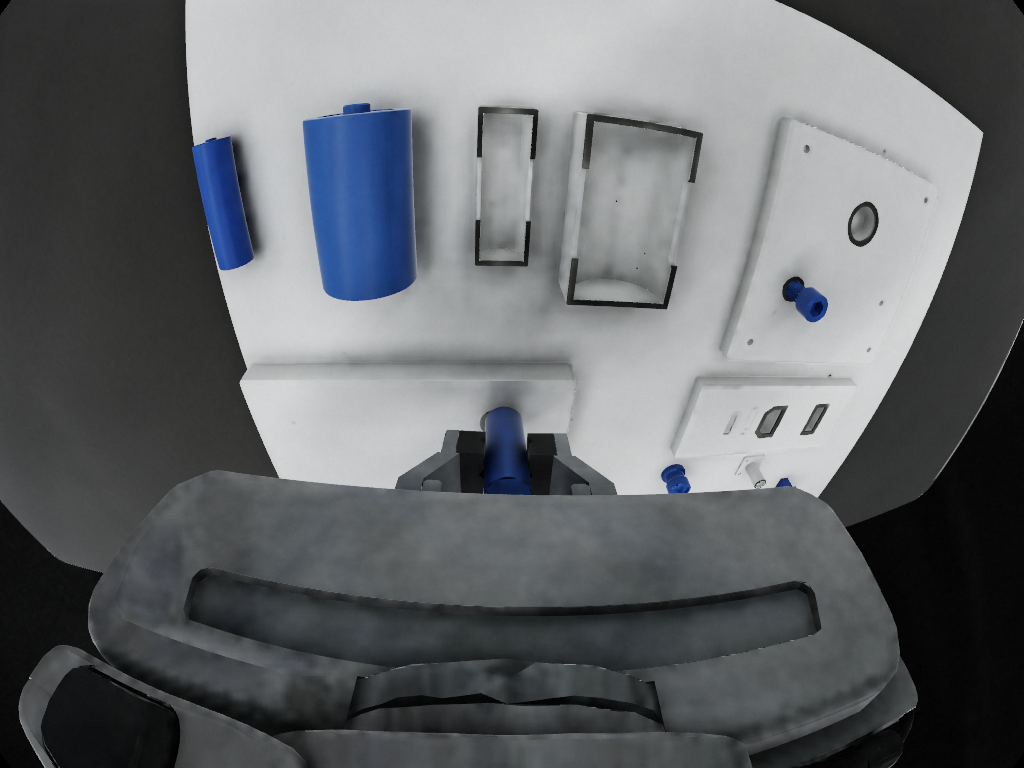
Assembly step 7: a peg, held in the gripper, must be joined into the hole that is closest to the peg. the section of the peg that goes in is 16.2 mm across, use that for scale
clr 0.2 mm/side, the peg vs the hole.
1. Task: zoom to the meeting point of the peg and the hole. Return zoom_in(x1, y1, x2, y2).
zoom_in(430, 330, 650, 550)
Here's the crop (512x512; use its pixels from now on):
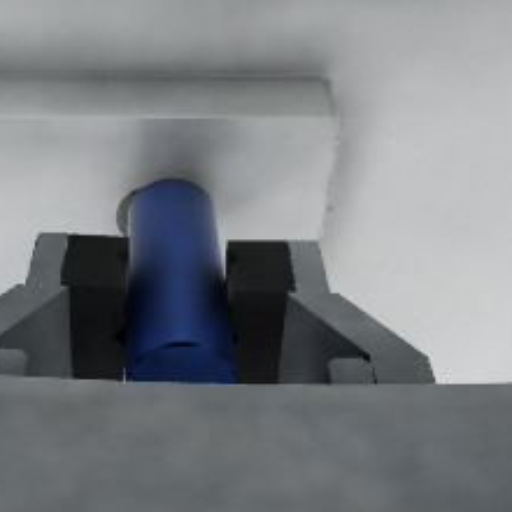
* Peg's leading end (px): [171, 215]
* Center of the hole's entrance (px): [160, 217]
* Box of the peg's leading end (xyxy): [128, 176, 215, 252]
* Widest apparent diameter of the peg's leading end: 88 px
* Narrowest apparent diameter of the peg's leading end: 75 px
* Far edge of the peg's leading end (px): [174, 252]
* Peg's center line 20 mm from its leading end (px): [175, 275]
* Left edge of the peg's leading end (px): [128, 218]
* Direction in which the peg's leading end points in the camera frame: [-0.04, -0.42, 0.91]
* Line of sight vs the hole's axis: 43 degrees
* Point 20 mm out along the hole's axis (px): [165, 294]
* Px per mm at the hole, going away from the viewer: 3.8
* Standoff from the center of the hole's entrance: 4 mm
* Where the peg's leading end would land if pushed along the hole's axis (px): [170, 201]
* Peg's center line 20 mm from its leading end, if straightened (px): [177, 295]
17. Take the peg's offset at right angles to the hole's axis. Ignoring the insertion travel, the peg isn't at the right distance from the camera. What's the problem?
It's too close to the camera.
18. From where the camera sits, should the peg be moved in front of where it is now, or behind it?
behind
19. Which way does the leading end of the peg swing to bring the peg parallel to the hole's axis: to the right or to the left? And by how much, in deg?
1 degree left
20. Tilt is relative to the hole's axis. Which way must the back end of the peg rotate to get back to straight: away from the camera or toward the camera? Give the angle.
Away from the camera, 13°
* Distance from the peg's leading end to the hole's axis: 4 mm
